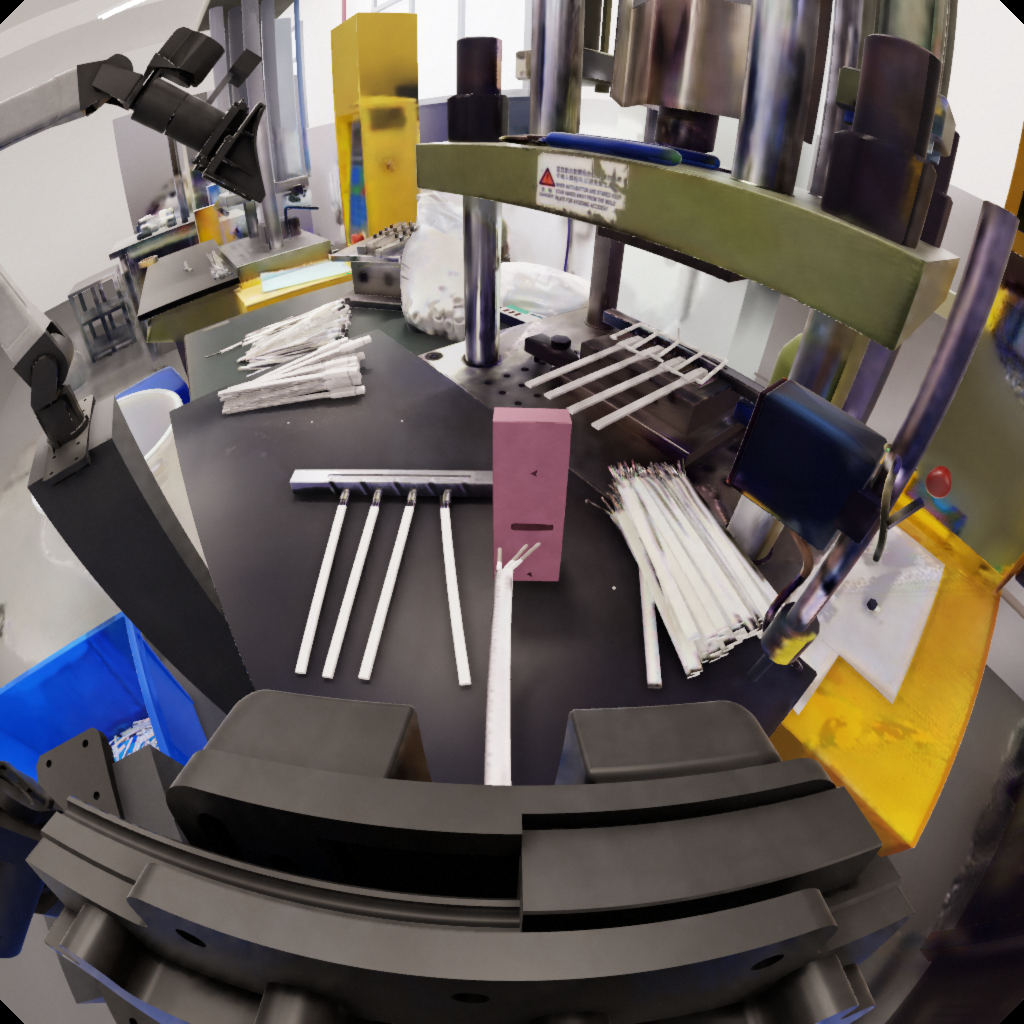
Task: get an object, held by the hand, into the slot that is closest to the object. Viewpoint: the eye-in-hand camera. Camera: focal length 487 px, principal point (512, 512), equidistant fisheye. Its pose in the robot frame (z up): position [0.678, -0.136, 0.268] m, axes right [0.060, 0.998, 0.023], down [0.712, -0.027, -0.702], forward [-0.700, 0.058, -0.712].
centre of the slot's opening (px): (532, 527)
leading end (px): (519, 546)
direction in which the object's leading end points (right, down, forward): [0.00, -0.52, 0.85]
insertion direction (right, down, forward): [0.01, -0.52, 0.85]
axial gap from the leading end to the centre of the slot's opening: 31.0 mm
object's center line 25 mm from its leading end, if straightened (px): (519, 575)
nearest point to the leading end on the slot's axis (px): (533, 558)
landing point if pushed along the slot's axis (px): (519, 516)

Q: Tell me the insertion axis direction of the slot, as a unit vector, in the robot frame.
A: [-0.97, 0.08, -0.24]

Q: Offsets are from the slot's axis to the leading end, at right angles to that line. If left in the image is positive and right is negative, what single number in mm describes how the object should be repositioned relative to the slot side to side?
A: -7.5 mm

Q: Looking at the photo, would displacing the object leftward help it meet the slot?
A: No

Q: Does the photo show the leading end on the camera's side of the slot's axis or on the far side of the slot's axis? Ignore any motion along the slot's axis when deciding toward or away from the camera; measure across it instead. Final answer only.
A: camera's side

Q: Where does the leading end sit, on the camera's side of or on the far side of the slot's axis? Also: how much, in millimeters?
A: 8.1 mm to the camera's side

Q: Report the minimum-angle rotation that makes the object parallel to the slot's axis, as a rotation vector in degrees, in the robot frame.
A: [0, 0, -1]

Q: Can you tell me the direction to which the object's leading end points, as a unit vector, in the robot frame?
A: [-0.97, 0.06, -0.24]

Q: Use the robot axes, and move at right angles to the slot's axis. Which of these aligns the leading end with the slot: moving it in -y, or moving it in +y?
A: +y

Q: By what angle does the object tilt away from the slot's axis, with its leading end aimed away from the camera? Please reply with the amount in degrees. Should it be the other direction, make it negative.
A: 0

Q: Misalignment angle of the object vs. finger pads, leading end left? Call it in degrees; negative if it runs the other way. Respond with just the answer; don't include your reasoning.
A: 0
